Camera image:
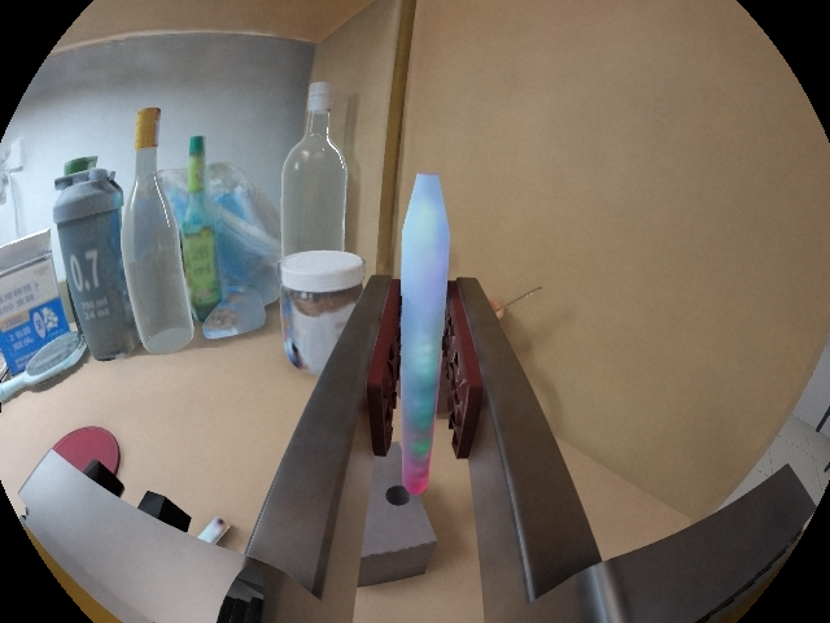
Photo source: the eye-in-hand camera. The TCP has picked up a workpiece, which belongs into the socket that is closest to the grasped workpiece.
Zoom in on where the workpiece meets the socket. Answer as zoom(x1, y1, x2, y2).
zoom(340, 400, 470, 530)
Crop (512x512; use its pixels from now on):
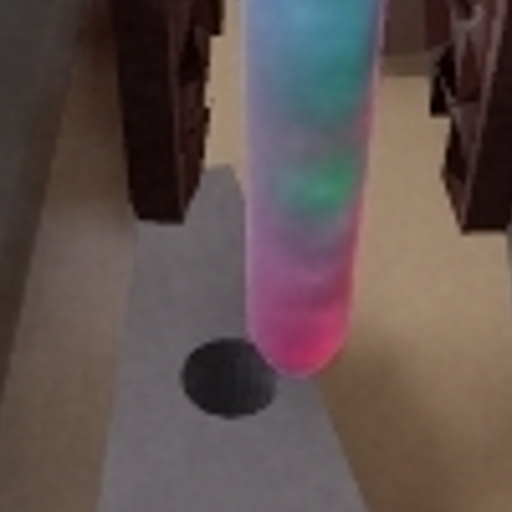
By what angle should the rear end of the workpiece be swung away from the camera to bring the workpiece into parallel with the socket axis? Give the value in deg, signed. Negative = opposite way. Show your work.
If it were straight, the workpiece would be seen about 34° from end-on
It's seen about 25° from end-on
Its rear end leans 34 - 25 = 9° toward the camera, so its lower end points away from the camera
Answer: 9
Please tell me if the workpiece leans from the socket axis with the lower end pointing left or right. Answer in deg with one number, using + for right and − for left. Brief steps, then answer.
Lower end at (297, 345)
50 mm back along its center line: (309, 92)
If it were straight, that would be at (349, 32)
The difference has a component of 33.6 px left
At about 11.75 px/mm, that's 33.6 / 11.75 = 2.9 mm
Its rear end leans asin(2.9 / 50) = 3° that way, so its lower end points right
Answer: 3
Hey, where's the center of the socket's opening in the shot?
(230, 377)
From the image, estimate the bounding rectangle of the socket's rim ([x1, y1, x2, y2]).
[181, 338, 279, 417]
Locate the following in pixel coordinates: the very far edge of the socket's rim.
(237, 338)
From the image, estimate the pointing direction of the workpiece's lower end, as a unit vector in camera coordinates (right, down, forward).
[-0.02, 0.85, 0.53]
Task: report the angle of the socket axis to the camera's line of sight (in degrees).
32°
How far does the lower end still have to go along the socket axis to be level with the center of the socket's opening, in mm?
8.4 mm
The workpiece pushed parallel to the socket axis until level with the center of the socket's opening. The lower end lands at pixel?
(290, 382)
